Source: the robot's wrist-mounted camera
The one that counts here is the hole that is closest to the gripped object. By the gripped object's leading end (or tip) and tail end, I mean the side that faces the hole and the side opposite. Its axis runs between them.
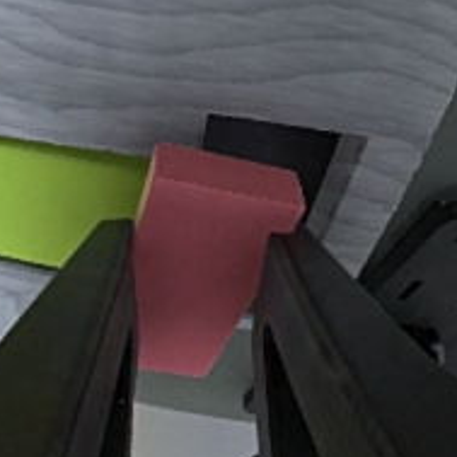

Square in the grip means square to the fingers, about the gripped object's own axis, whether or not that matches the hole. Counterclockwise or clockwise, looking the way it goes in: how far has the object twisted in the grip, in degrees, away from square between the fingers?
clockwise, 14 degrees
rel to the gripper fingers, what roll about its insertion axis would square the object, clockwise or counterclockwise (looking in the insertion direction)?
counterclockwise
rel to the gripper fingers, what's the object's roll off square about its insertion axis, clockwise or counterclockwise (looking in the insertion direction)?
clockwise
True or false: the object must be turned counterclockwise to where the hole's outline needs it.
True
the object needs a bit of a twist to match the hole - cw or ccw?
ccw
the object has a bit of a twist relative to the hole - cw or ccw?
cw
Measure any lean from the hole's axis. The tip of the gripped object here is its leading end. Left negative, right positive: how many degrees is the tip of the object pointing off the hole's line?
-5°
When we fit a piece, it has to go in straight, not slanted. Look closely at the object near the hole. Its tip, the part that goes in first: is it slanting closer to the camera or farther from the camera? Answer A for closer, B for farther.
B
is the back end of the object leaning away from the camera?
no
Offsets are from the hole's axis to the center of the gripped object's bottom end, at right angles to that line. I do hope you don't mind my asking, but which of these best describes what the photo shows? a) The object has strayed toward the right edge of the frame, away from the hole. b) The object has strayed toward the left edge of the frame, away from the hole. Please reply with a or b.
b
